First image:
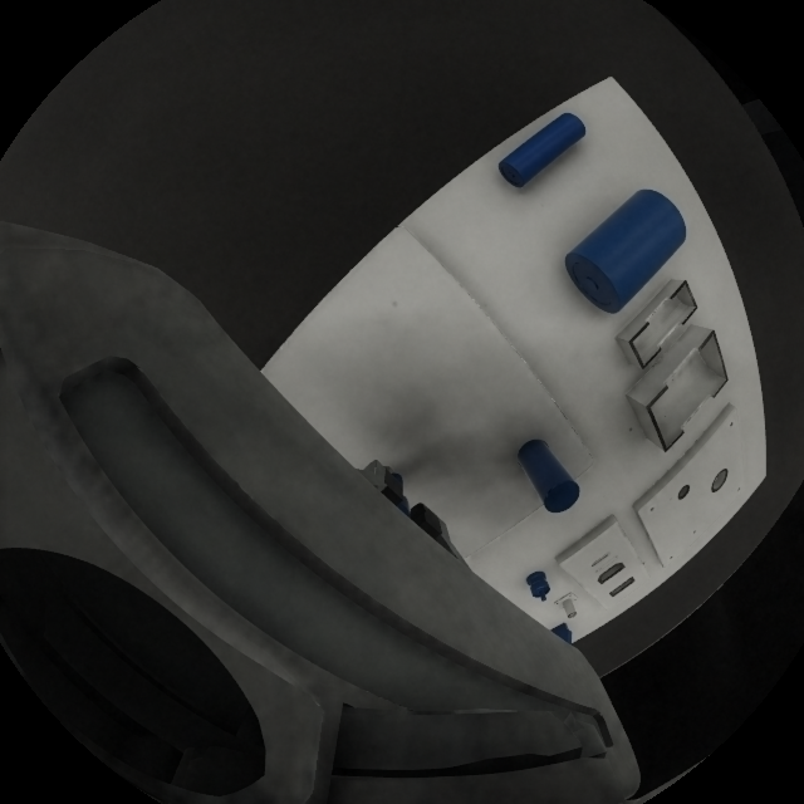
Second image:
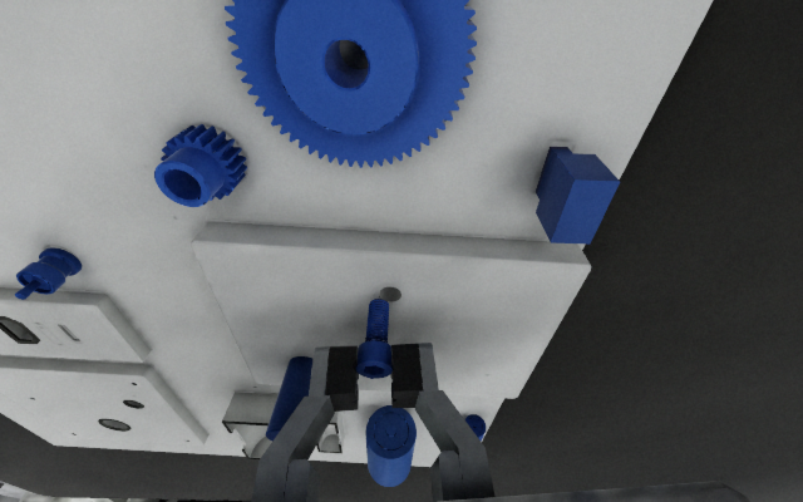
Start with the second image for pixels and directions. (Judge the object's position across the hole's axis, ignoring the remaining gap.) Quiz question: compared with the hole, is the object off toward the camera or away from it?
Away from it
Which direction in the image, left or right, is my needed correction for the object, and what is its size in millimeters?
Right, 4.2 mm
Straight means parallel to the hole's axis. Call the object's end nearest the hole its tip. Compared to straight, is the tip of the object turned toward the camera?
Yes
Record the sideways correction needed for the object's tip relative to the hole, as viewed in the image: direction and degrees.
Right, 2°
